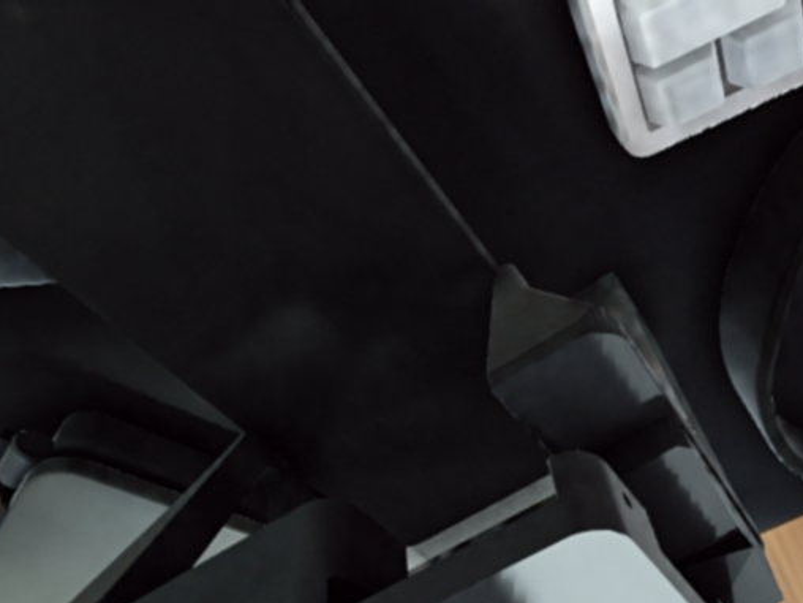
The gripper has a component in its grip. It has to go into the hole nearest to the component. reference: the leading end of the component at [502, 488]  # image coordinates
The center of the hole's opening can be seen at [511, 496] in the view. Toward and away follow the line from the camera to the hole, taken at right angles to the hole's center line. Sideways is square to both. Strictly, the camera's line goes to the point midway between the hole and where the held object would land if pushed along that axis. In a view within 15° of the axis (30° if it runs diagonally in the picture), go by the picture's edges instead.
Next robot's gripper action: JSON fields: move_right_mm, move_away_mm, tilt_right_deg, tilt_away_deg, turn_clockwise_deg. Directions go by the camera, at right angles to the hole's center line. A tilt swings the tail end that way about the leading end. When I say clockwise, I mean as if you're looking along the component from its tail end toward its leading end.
{"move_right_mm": 0.3, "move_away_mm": -1.6, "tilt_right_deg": 0, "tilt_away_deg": 0, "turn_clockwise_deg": 0}

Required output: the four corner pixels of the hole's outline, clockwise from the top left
[398, 537], [626, 414], [640, 448], [400, 574]

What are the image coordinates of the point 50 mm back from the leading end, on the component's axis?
[399, 383]

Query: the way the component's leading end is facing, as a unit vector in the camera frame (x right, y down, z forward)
[0.53, 0.62, 0.58]

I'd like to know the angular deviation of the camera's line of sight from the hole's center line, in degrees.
47 deg

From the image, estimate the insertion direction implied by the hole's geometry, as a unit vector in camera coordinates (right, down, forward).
[0.53, 0.61, 0.59]

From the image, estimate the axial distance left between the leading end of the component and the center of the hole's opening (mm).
3 mm

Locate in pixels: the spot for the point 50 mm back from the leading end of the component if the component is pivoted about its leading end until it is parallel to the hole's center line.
[400, 384]

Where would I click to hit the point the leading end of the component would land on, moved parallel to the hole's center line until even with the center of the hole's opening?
[508, 494]

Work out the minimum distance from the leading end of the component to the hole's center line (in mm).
2 mm
